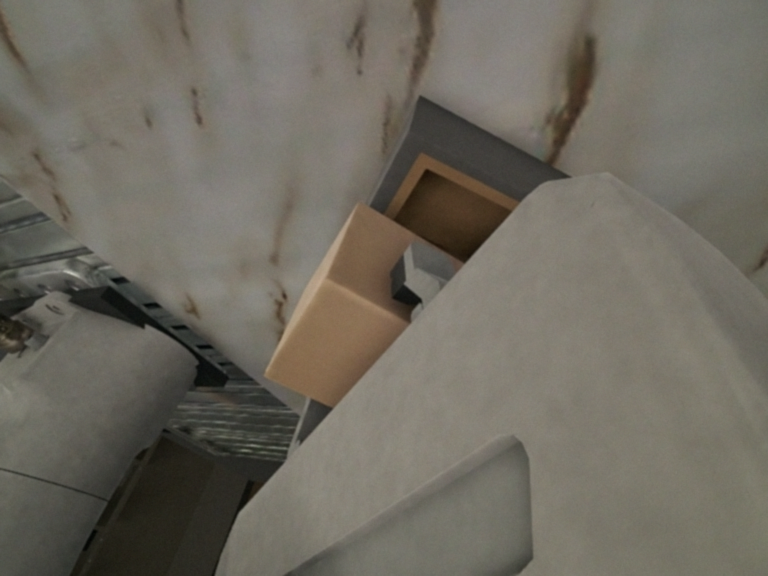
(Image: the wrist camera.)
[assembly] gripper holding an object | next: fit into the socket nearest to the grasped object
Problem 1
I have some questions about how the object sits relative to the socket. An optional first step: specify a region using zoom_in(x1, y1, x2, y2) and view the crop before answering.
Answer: zoom_in(220, 20, 680, 480)
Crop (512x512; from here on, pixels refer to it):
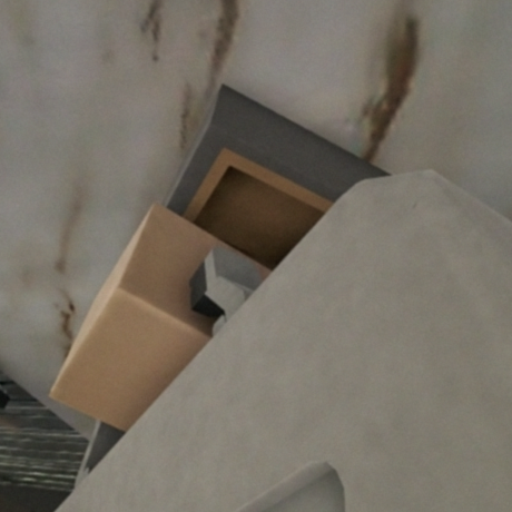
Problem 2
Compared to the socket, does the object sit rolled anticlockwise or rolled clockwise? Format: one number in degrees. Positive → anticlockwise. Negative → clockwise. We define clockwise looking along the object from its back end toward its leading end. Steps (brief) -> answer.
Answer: Across its leading end, its midline runs from [121, 254] to [237, 319]
Matched to the socket, that would run from [119, 259] to [240, 315]
So it's rolled about 5° clockwise
So: -5
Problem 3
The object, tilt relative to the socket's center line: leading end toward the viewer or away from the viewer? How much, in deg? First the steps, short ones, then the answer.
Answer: If it were straight, the object would be seen about 51° from end-on
It's seen about 36° from end-on
Its back end leans 51 - 36 = 15° toward the viewer, so its leading end points away from the viewer
So: 15° away
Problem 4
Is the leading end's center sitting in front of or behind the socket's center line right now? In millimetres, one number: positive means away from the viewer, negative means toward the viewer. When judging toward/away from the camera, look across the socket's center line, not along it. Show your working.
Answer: Leading end at [181, 287], socket at [256, 243]
Gap along the axis ≈ 30.3 mm
Pushed straight in, it lands at [193, 241]
Its miss has a component of 9.2 px away from the viewer
Scale that way ≈ 1.52 px/mm
Offset = 9.2 / 1.52 = 6.1 mm
So: 6.1
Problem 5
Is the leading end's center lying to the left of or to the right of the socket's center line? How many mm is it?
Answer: 29.6 mm left
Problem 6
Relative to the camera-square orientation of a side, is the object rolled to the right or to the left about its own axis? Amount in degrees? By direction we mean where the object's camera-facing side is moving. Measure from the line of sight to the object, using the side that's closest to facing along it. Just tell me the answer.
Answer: 20° right
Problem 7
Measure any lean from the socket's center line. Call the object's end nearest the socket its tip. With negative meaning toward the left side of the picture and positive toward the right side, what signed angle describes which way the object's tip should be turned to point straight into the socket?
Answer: +3°
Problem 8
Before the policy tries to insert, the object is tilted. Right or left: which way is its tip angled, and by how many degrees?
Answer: Left, 3 degrees
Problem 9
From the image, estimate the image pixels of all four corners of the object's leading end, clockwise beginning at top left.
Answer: [154, 199], [278, 274], [202, 356], [94, 299]
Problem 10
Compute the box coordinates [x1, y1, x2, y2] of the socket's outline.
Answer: [172, 164, 356, 302]
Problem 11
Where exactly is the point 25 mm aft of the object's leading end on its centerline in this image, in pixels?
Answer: [173, 324]
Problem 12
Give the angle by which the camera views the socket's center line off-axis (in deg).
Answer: 44
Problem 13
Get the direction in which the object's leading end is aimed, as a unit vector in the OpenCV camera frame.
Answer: [0.13, -0.60, 0.79]
